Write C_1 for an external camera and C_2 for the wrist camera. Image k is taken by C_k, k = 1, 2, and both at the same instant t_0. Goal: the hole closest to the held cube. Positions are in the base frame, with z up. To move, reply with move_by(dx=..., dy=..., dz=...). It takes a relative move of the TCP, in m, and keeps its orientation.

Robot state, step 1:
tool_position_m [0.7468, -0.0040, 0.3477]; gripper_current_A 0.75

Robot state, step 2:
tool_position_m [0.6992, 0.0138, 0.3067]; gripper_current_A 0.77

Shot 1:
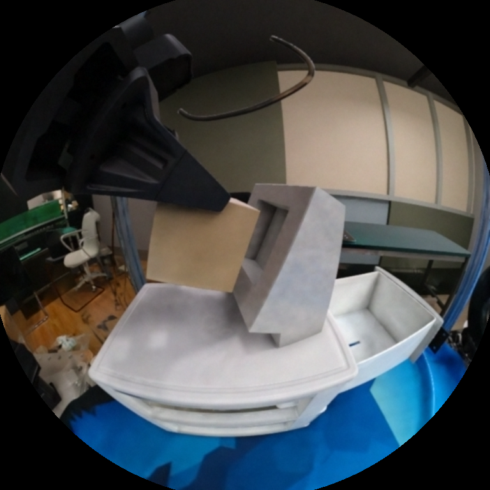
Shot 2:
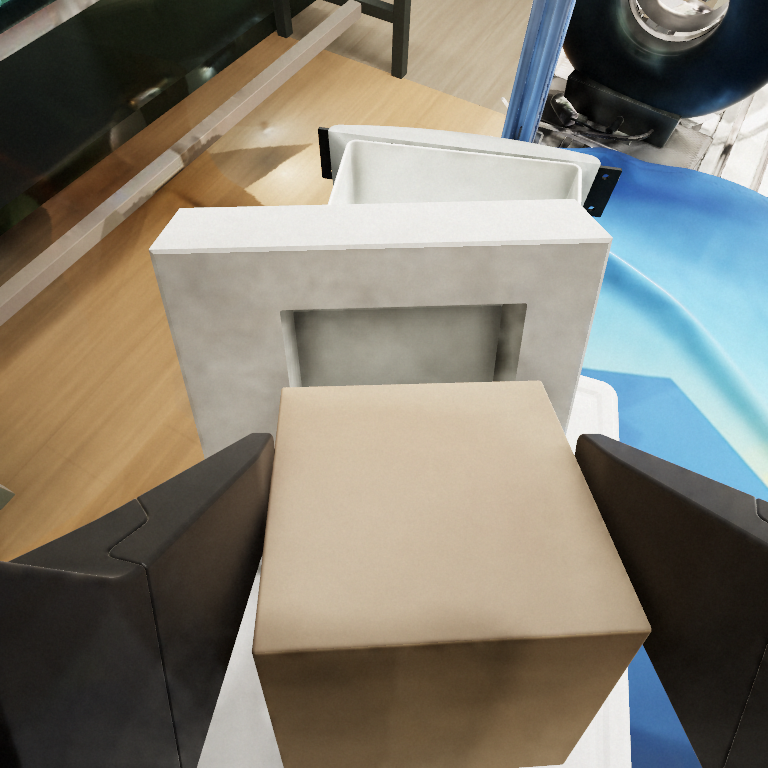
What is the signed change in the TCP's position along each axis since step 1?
[-0.0476, 0.0178, -0.0410]
